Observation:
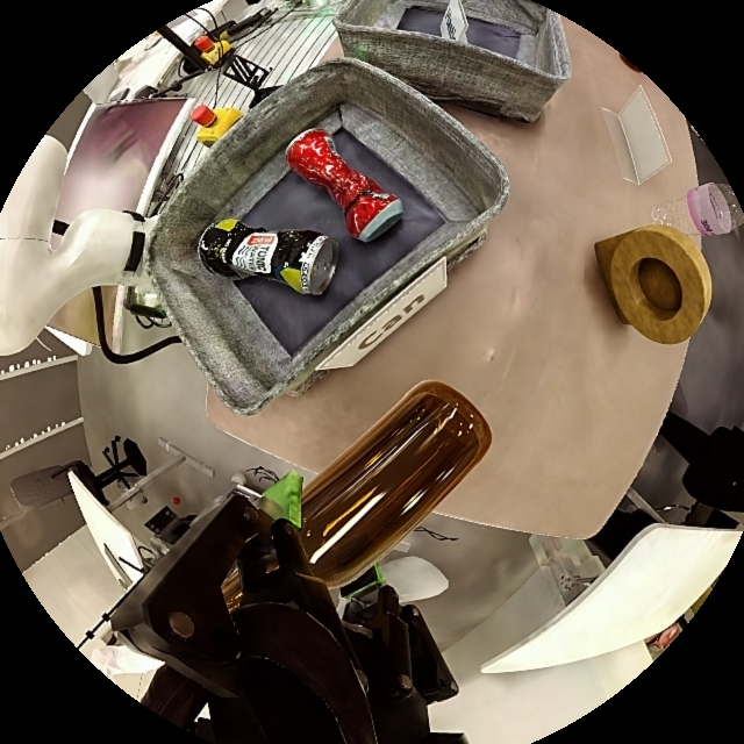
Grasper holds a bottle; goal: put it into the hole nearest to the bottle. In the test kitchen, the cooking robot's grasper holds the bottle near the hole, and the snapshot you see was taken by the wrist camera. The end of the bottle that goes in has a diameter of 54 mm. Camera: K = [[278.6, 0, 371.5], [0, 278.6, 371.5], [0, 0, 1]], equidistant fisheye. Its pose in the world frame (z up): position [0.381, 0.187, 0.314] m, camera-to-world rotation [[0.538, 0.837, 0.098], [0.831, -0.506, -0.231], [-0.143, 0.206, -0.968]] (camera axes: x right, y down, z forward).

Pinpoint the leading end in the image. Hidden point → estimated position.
(458, 411)

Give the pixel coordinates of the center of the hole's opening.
(654, 289)

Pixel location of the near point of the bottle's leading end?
(472, 399)

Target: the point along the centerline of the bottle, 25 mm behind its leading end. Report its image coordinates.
(427, 444)

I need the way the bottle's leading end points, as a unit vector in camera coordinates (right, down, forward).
[0.73, -0.64, 0.22]

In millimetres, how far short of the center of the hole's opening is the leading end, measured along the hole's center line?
200.3 mm

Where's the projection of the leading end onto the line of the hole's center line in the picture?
(472, 427)

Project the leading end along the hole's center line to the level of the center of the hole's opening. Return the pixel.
(641, 285)

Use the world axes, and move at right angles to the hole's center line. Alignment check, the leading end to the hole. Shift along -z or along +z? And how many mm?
13.1 mm +z

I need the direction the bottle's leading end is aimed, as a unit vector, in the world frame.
[-0.12, 0.88, -0.45]

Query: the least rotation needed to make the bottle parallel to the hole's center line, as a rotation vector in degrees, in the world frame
[14, -4, -11]

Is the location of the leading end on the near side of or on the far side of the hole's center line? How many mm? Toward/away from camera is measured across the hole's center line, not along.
10.0 mm to the far side

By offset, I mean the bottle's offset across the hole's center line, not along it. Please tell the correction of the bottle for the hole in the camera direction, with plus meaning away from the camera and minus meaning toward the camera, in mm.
-10.0 mm

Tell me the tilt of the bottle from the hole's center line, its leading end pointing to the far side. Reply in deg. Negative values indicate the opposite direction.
8

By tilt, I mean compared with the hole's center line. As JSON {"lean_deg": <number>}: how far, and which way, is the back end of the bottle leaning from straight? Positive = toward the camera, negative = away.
{"lean_deg": 8}

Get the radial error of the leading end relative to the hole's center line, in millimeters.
14.6
